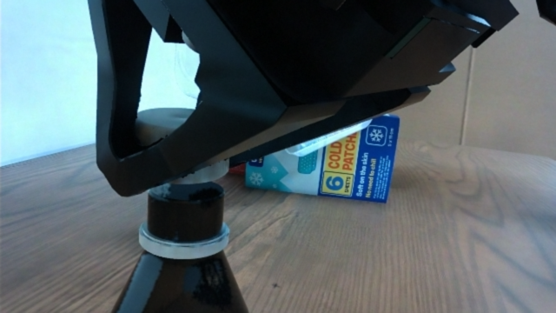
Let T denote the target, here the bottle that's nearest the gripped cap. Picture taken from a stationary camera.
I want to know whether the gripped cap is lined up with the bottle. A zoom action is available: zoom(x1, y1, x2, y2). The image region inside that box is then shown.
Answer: zoom(120, 60, 300, 240)
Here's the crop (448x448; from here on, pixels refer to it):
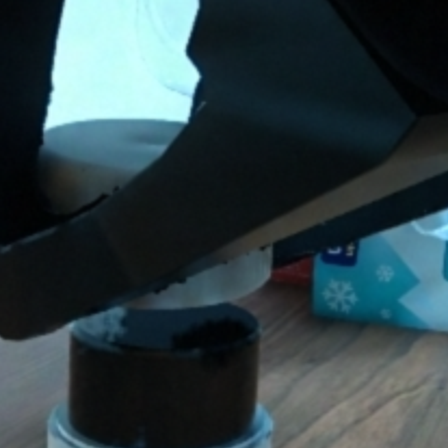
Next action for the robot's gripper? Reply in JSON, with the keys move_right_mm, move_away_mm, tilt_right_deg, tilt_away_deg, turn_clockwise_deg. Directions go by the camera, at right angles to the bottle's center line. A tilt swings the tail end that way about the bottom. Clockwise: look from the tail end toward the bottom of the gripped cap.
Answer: {"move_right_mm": 2.6, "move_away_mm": 5.6, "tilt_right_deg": 0, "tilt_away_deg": 5, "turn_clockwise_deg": 0}
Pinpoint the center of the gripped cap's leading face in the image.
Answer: (150, 263)
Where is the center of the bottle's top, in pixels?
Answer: (168, 319)
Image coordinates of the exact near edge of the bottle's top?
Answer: (167, 350)
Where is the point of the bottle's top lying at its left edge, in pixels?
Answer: (69, 315)
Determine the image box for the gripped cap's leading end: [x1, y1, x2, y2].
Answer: [23, 225, 270, 309]
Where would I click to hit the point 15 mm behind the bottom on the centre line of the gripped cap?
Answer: (155, 148)
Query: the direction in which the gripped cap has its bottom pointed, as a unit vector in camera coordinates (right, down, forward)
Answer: [-0.11, 0.94, 0.31]
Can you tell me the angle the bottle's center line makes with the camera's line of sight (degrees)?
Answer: 72°
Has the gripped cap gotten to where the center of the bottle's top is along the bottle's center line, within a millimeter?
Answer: no
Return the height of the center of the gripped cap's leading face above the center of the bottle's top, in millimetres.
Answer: 9.1 mm
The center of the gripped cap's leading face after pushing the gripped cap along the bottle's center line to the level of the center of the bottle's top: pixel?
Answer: (147, 331)
